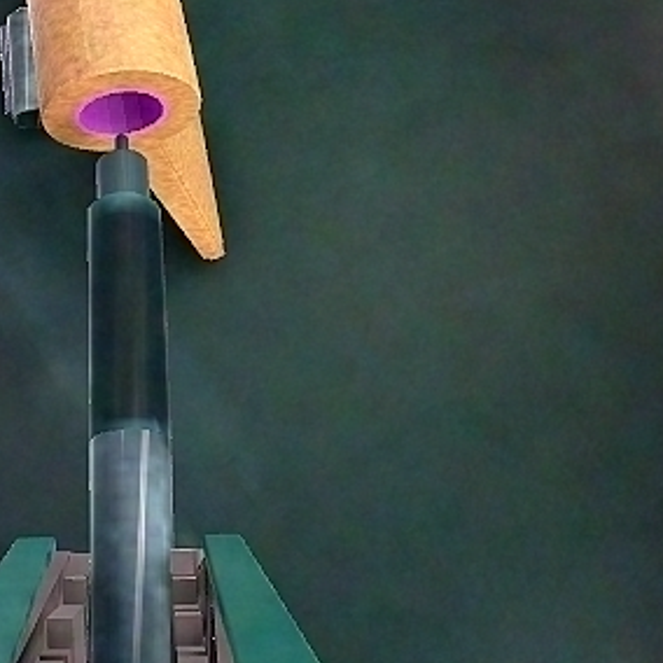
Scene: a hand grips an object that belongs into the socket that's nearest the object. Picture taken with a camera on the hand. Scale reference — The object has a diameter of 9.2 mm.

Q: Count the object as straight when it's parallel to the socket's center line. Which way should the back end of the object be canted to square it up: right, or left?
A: It should be canted right.
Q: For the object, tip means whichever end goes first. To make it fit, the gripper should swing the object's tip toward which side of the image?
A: Left
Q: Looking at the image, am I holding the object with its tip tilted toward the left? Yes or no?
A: No
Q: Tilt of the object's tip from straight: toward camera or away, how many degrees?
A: Away, 12°
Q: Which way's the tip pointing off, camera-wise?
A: Away from the camera.
